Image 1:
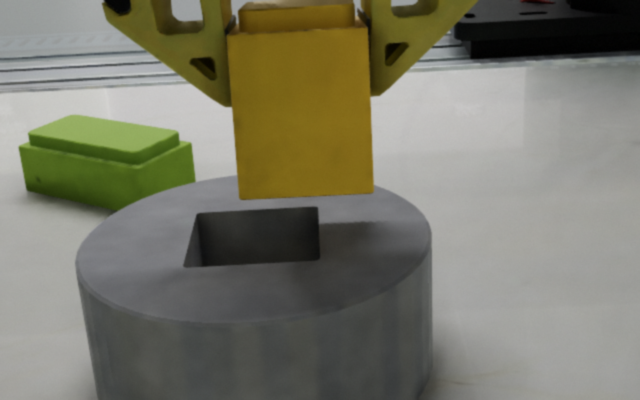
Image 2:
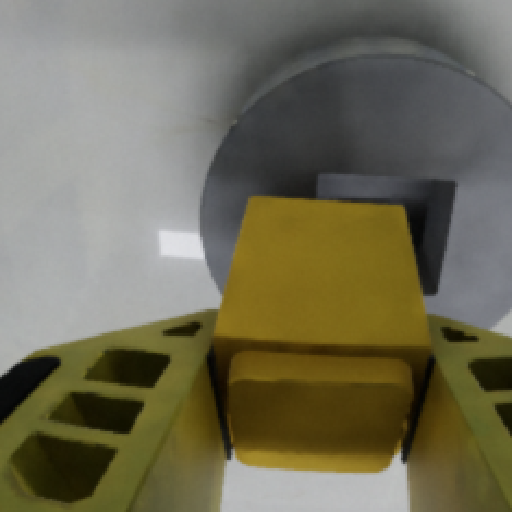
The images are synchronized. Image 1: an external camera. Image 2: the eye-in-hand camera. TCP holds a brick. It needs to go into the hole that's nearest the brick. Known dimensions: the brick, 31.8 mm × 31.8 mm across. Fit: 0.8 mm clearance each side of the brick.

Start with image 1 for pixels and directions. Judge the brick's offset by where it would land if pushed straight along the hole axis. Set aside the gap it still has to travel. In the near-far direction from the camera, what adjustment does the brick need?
Move it farther from the camera.
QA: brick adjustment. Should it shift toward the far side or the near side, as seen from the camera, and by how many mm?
Far side, 2.9 mm
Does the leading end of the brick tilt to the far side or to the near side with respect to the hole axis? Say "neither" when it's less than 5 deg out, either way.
near side
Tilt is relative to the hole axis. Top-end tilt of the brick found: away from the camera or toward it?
The top end is tilted 7° away from the camera.
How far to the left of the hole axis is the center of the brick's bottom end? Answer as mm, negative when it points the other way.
-14.5
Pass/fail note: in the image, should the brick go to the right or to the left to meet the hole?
To the left
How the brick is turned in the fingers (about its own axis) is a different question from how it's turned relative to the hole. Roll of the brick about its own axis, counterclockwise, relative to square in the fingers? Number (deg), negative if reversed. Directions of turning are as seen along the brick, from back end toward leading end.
-1
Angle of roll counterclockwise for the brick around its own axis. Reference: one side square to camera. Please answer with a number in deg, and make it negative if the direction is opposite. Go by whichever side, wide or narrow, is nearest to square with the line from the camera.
-2
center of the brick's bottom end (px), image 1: [307, 179]
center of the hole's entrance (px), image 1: [254, 235]
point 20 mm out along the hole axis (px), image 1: [248, 162]
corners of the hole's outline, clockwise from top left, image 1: [196, 212], [318, 206], [320, 260], [182, 267]
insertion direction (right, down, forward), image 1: [0.05, 0.92, 0.39]
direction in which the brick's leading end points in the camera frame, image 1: [0.05, 0.96, 0.27]
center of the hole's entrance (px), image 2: [381, 239]
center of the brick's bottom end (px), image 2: [322, 262]
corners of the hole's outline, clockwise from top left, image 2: [317, 173], [457, 180], [436, 296], [311, 291]
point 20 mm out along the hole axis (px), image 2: [390, 284]
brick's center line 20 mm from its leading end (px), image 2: [320, 328]
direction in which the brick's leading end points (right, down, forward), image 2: [0.02, -0.48, 0.88]
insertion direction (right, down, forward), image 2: [0.01, -0.37, 0.93]
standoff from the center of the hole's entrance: 15.3 mm
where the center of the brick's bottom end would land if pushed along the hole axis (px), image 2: [323, 229]
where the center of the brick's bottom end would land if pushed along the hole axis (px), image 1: [311, 235]
